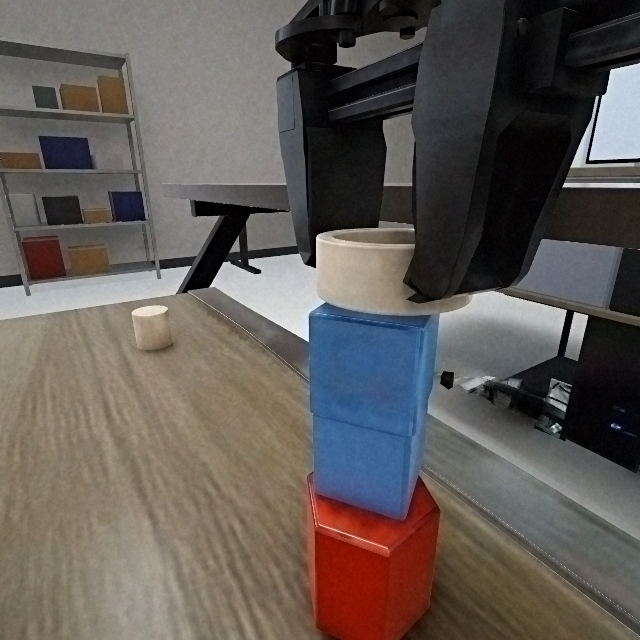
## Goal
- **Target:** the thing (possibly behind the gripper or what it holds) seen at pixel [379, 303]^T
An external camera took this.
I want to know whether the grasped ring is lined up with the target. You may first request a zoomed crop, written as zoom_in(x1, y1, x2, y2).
zoom_in(240, 180, 480, 420)
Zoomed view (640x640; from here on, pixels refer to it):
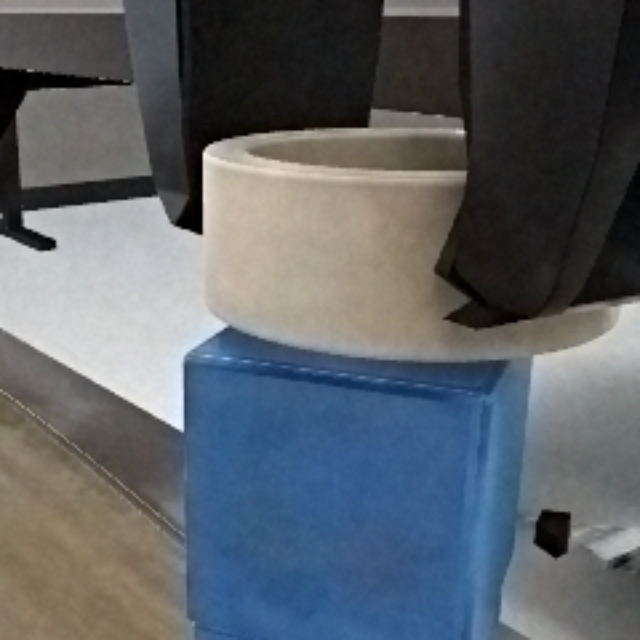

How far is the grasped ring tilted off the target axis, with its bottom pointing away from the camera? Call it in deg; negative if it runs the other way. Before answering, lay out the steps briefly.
If it were straight, the grasped ring would be seen about 75° from end-on
It's seen about 76° from end-on
Its top leans 76 - 75 = 1° away from the camera, so its bottom points towards the camera
=> -1

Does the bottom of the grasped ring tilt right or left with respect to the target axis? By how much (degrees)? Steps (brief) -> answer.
Bottom at (404, 301)
10 mm back along its center line: (410, 202)
If it were straight, that would be at (410, 203)
The difference has a component of 0.1 px right
At about 10.37 px/mm, that's 0.1 / 10.37 = 0.0 mm
Its top leans asin(0.0 / 10) = 0° that way
=> 0°

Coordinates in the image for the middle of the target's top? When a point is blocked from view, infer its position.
(371, 328)

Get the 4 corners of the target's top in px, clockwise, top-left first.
(177, 352), (286, 280), (541, 307), (491, 396)

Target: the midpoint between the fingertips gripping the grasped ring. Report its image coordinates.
(388, 246)

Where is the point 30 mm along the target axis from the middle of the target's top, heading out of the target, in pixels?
(385, 19)

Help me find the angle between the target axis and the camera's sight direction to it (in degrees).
73

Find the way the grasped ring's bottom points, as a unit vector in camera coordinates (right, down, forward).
[0.00, 0.95, 0.32]

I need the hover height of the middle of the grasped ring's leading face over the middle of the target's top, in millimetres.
2.9

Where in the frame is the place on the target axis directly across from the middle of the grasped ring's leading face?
(372, 301)

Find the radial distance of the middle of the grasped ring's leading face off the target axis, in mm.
3.2
